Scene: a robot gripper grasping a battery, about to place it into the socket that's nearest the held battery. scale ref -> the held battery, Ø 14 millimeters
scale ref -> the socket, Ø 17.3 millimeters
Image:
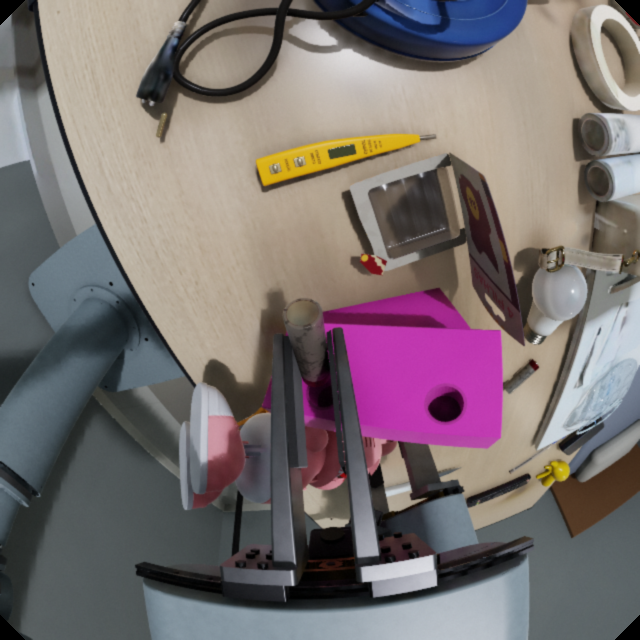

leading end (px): (316, 375)
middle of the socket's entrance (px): (324, 391)
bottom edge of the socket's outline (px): (324, 407)
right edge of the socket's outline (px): (341, 389)
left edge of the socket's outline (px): (308, 393)
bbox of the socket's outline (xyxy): [308, 375, 341, 407]
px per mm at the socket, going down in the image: 1.8
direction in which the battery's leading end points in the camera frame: [0.09, 0.59, 0.80]
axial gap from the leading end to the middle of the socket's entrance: 10.6 mm
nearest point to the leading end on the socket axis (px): (318, 383)
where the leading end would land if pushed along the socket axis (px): (323, 383)
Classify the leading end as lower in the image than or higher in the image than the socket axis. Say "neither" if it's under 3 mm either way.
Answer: higher
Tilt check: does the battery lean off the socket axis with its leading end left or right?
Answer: left
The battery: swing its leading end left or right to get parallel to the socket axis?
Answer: right
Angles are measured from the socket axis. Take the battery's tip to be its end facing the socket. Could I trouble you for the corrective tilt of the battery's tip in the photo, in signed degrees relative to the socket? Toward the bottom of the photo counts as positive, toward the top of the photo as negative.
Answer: -1.6°
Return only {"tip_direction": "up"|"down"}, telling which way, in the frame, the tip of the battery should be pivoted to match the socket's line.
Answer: {"tip_direction": "up"}
